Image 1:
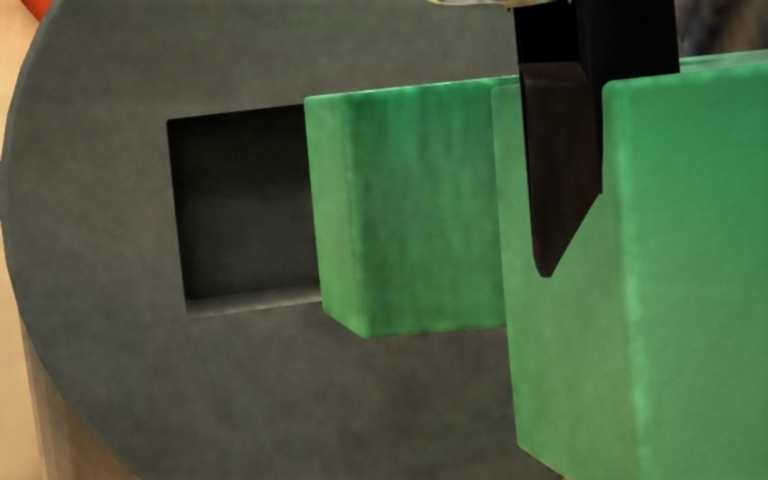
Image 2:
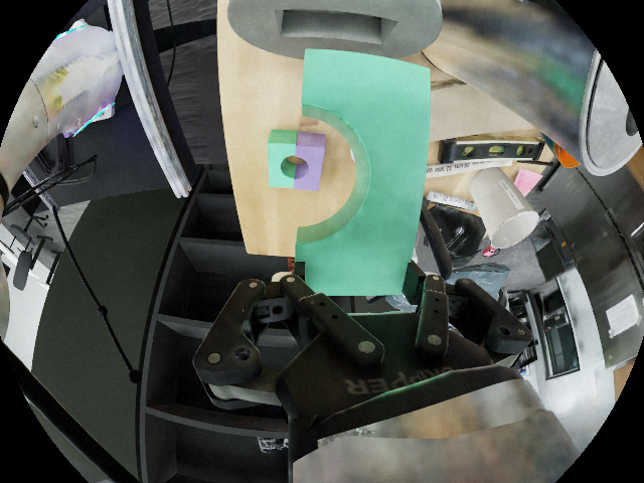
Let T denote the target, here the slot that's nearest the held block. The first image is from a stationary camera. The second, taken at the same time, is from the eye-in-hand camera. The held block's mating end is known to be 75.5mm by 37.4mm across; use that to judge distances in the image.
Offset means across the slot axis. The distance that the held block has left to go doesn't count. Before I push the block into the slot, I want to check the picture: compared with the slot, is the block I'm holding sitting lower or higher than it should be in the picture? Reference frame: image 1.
higher
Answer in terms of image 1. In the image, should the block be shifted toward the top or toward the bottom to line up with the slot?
Toward the bottom
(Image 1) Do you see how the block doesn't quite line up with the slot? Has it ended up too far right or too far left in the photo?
It's ended up too far right.
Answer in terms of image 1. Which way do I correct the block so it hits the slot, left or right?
left
